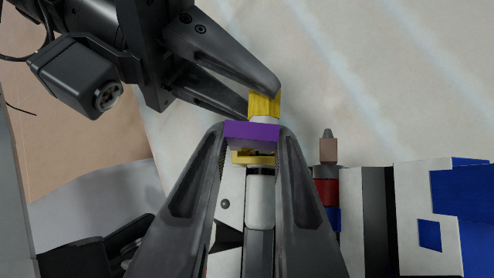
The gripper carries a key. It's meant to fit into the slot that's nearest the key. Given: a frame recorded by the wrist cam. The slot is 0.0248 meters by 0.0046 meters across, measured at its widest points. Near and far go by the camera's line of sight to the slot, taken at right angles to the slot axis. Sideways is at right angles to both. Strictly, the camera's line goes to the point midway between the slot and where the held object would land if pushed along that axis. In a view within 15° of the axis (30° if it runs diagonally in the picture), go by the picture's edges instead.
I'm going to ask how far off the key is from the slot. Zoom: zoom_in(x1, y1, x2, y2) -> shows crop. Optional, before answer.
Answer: zoom_in(170, 70, 310, 210)
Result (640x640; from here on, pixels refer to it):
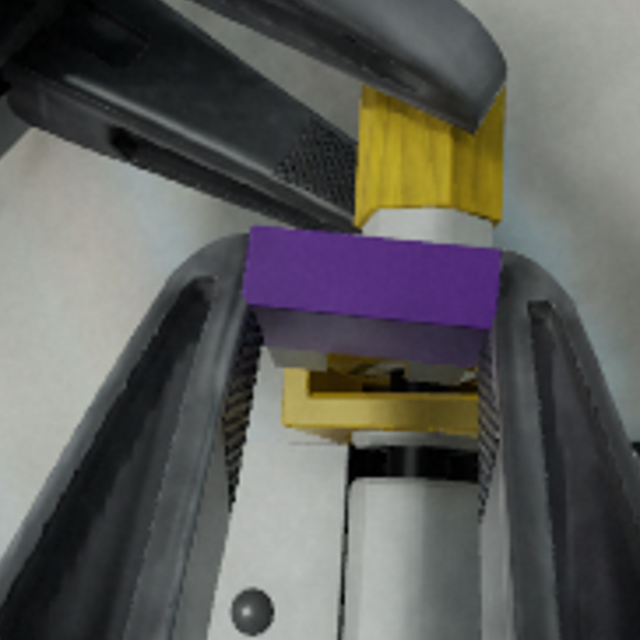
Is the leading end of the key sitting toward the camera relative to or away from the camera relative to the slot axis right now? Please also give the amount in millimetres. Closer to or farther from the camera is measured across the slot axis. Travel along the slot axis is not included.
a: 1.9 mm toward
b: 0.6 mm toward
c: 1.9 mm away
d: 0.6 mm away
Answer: c
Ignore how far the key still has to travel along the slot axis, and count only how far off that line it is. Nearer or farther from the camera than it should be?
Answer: farther
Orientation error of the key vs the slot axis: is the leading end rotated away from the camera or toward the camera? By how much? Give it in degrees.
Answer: 14.3° away
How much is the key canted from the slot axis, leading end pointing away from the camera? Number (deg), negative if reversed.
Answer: 14.3
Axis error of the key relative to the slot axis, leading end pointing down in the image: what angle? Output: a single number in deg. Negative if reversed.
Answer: 10.4
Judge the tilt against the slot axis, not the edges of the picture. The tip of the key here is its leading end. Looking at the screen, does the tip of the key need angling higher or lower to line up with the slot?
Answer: Higher
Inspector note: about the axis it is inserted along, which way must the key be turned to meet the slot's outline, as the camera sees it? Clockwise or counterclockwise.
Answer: counterclockwise
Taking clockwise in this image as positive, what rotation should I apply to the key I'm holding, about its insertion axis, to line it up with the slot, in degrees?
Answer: -2.4°
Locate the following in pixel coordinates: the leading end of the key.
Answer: (367, 366)
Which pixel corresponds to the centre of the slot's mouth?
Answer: (394, 374)
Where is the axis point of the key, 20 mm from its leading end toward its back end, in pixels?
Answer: (369, 331)
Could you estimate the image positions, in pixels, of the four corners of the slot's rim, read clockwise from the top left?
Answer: (309, 351), (486, 351), (484, 399), (306, 396)
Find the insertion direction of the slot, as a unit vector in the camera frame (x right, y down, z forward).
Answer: [0.30, 0.20, 0.93]
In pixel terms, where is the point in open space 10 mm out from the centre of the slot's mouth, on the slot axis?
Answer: (373, 362)
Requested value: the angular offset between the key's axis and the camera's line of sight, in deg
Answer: 11.4
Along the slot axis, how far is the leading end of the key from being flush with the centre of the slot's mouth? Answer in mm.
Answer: 6.0 mm
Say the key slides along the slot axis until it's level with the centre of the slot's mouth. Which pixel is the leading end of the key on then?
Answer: (380, 373)
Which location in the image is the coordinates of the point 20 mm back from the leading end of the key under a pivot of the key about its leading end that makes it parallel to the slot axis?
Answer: (316, 338)
